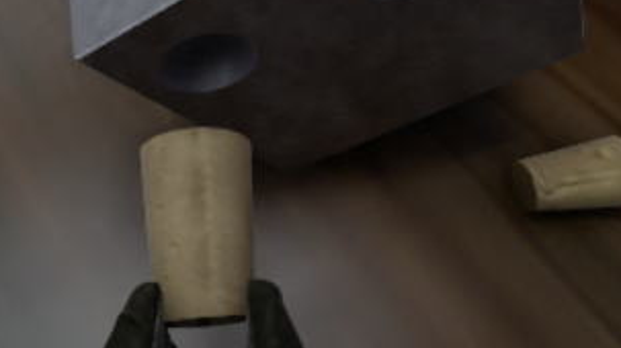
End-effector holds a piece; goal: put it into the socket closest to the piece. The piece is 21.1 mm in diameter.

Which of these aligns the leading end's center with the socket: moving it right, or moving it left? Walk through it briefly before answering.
Leading end at (195, 148), socket at (207, 65)
Gap along the axis ≈ 19.4 mm
Pushed straight in, it lands at (179, 65)
Its miss has a component of 27.3 px left
Scale that way ≈ 4.72 px/mm
Offset = 27.3 / 4.72 = 5.8 mm
Answer: right
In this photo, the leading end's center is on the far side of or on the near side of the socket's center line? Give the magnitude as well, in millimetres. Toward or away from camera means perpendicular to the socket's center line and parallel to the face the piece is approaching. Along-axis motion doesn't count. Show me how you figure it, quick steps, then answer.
Leading end at (195, 148), socket at (207, 65)
Gap along the axis ≈ 19.4 mm
Pushed straight in, it lands at (179, 65)
Its miss has a component of 5.2 px to the near side
Scale that way ≈ 2.57 px/mm
Offset = 5.2 / 2.57 = 2.0 mm
Answer: near side, 2.0 mm
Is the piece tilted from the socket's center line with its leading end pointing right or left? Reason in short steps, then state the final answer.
Leading end at (195, 148)
30 mm back along its center line: (206, 320)
If it were straight, that would be at (227, 315)
The difference has a component of 22.8 px left
At about 6.14 px/mm, that's 22.8 / 6.14 = 3.7 mm
Its tail end leans asin(3.7 / 30) = 7° that way, so its leading end points right
Answer: right
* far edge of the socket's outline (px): (211, 91)
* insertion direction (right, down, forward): [-0.20, -0.82, 0.54]
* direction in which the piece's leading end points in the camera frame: [-0.08, -0.86, 0.50]
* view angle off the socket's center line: 57°
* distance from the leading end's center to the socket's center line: 6.1 mm
